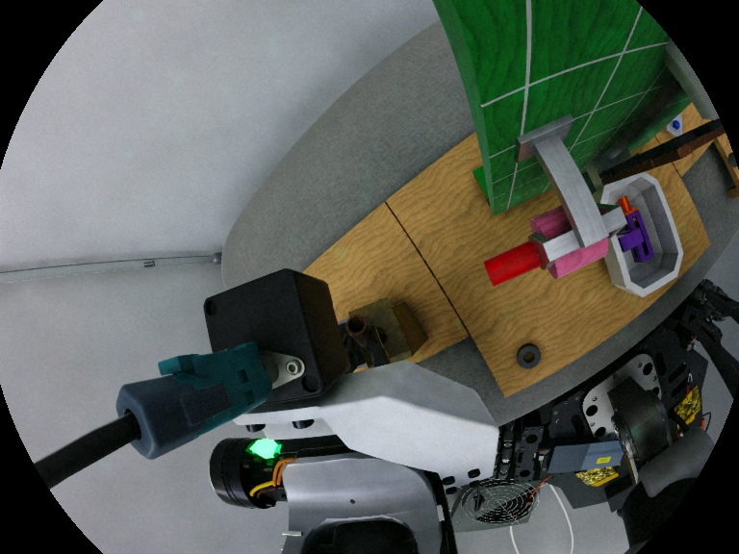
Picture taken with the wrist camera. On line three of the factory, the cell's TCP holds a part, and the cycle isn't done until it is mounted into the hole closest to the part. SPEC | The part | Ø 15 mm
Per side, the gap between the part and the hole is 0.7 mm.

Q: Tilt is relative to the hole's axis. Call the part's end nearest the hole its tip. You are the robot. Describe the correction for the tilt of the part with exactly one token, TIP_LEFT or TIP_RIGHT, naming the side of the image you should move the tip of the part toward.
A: TIP_LEFT

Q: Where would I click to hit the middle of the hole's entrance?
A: (376, 336)

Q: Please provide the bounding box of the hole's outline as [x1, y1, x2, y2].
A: [366, 326, 387, 346]

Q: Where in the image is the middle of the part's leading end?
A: (366, 338)

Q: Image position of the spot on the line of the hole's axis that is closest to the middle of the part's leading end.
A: (376, 335)

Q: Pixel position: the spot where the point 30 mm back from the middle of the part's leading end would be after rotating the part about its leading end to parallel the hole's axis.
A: (358, 326)

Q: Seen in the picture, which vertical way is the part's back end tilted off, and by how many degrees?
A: Up, 2°

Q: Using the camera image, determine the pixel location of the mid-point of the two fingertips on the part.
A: (360, 329)

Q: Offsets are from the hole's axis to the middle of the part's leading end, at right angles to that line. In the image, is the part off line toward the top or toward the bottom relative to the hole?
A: Toward the bottom

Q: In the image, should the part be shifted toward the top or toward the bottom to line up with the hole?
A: Toward the top

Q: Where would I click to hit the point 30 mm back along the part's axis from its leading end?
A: (356, 324)

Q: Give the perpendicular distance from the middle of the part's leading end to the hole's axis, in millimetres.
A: 7.7 mm
